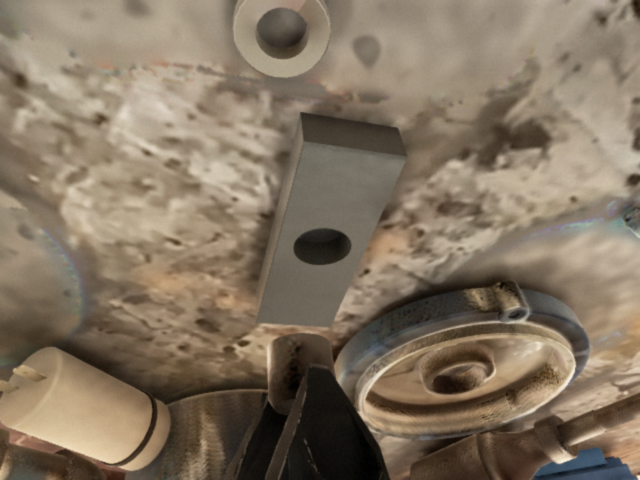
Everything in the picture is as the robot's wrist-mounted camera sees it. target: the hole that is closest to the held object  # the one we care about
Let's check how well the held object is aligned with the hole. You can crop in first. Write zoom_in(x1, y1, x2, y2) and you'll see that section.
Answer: zoom_in(170, 210, 390, 430)
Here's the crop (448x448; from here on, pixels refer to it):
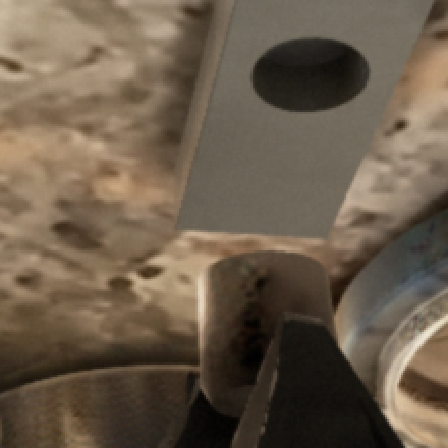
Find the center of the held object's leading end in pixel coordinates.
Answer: [262, 279]
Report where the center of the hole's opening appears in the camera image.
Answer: [310, 76]
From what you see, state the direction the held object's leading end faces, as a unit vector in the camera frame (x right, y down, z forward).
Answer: [-0.09, -0.80, 0.60]
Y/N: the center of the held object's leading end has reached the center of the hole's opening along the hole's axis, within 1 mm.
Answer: no
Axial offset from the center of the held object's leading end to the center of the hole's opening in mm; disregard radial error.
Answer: 35 mm
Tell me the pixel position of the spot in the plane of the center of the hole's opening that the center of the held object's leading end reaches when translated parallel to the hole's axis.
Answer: [249, 82]
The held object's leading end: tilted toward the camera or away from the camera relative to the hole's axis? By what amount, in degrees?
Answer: toward, 6 deg
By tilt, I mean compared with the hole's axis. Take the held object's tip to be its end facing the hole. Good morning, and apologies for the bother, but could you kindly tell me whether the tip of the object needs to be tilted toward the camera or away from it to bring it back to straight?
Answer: Away
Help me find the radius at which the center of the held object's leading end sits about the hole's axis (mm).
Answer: 9 mm
